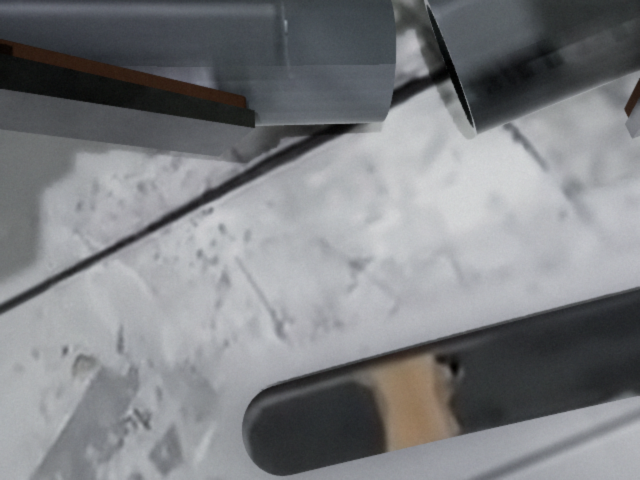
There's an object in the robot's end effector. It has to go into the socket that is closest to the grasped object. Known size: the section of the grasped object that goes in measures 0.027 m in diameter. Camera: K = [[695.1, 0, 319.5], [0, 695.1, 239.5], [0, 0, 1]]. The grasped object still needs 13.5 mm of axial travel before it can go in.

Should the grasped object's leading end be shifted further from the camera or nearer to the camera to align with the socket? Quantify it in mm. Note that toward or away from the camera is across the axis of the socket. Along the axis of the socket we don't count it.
Can't tell exactly from this view: somewhere between 3 mm further and 18 mm further. I'd look again from closer, or from another side.
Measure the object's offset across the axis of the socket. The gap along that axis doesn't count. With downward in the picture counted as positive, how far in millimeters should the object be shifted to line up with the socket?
+7 mm
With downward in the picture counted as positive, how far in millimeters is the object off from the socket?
-7 mm
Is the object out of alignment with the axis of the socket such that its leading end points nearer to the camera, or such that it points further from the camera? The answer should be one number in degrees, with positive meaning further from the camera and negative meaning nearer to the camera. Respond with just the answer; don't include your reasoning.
15
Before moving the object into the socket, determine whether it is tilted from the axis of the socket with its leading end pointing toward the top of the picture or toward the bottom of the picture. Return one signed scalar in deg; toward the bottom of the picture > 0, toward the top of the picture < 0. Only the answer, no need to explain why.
23
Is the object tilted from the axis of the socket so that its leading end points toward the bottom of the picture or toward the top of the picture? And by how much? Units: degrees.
23° down
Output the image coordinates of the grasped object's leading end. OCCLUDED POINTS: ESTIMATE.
(382, 59)
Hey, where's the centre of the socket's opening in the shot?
(452, 66)
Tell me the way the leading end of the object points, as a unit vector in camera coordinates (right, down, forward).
[0.99, -0.02, 0.12]
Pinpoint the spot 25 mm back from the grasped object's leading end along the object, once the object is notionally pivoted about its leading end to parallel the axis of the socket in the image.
(277, 105)
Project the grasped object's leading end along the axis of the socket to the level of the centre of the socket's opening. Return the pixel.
(441, 32)
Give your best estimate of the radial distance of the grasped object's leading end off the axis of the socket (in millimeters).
11
